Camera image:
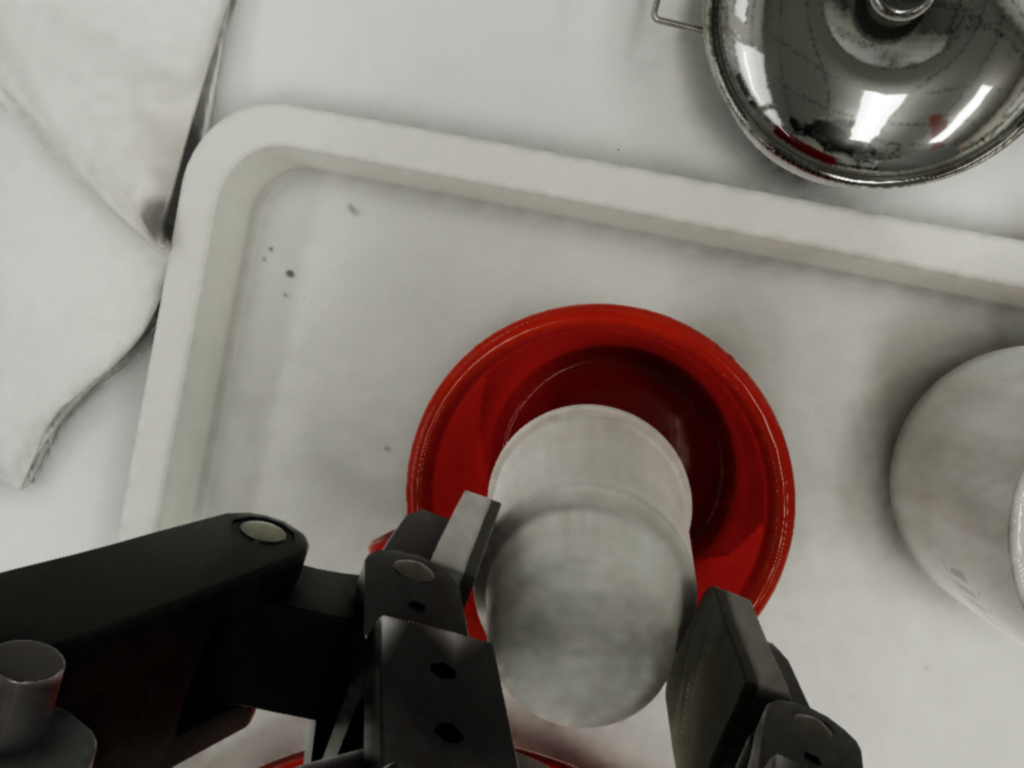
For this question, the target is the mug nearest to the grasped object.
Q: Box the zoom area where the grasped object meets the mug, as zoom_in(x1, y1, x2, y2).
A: zoom_in(250, 148, 870, 768)
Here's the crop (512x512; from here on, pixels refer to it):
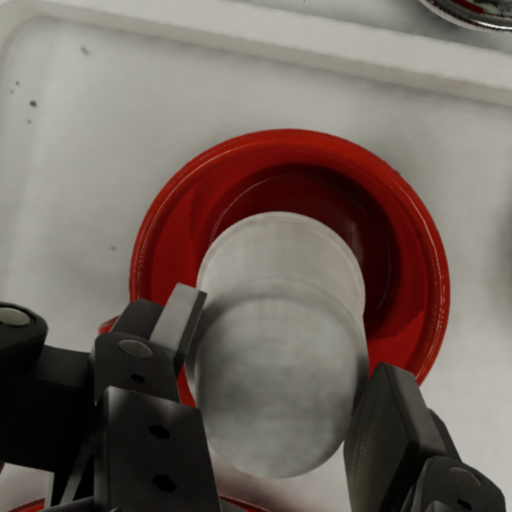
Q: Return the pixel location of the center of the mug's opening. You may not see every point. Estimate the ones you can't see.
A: (284, 289)
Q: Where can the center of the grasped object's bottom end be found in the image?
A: (279, 292)
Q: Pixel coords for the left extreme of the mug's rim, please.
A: (142, 286)
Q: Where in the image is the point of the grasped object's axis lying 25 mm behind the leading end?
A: (277, 326)
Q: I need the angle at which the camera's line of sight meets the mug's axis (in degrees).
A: 9
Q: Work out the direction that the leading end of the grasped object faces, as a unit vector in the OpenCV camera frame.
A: [0.10, -0.20, 0.97]
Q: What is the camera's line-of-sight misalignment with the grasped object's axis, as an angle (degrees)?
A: 19
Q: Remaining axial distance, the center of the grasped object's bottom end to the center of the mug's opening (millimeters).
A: Can't tell exactly when looking along the axis: roughly 0 to 16 mm. A side view would help.
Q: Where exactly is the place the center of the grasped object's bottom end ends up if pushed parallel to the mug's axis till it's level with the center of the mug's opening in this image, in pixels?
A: (282, 287)
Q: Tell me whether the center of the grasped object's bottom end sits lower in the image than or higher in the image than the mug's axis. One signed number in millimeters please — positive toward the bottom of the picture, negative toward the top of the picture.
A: -0.5
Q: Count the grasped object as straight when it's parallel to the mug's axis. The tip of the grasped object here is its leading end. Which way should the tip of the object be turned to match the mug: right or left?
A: Right
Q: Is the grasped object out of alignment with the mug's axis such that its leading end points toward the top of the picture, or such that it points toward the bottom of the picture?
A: up
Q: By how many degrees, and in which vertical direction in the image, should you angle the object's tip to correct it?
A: 11° down
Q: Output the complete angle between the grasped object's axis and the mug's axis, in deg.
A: 11
